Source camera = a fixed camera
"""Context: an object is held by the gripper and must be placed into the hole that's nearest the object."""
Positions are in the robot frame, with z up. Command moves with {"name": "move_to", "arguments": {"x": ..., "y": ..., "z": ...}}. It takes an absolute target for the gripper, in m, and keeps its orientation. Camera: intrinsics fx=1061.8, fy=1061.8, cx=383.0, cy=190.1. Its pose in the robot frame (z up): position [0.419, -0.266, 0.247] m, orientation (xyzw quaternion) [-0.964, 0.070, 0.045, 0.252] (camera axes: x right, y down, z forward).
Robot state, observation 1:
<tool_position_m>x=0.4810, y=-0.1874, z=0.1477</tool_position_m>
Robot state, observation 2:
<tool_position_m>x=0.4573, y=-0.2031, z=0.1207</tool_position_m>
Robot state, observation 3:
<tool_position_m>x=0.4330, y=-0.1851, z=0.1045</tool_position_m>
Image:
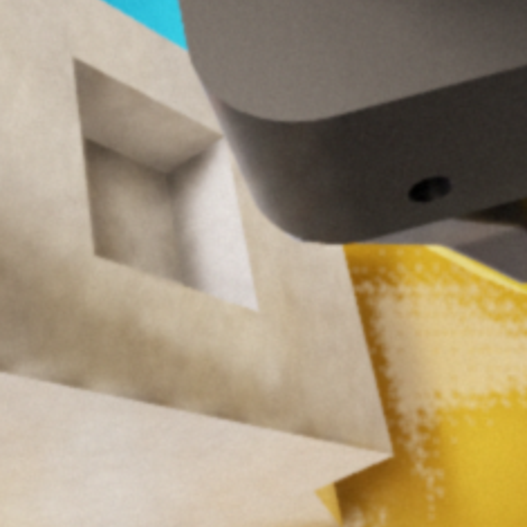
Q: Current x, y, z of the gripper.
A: x=0.4330, y=-0.1851, z=0.1045
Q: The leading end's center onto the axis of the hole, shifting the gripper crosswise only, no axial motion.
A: {"name": "move_to", "arguments": {"x": 0.4219, "y": -0.1745, "z": 0.1235}}
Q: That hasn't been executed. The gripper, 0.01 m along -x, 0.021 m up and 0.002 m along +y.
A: {"name": "move_to", "arguments": {"x": 0.4230, "y": -0.1831, "z": 0.1255}}
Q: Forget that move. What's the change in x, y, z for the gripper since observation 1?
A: x=-0.0480, y=0.0023, z=-0.0432
